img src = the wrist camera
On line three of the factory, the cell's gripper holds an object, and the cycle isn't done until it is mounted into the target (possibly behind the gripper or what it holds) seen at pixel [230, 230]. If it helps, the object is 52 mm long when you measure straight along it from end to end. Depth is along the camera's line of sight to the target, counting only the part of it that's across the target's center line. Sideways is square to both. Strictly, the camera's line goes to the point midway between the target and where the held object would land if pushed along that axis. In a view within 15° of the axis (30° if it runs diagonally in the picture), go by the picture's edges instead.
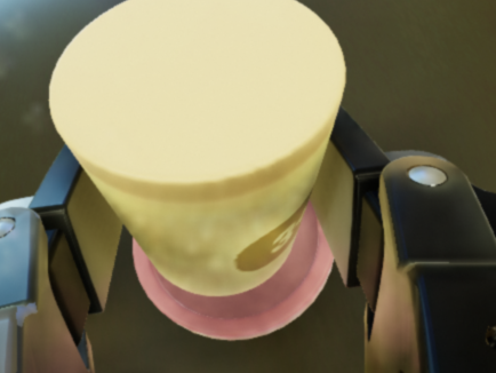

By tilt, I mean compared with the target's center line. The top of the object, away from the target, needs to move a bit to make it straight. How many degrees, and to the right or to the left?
9° to the left
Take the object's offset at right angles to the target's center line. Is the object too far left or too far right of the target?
left
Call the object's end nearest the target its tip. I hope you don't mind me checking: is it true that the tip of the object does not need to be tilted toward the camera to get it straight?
Yes
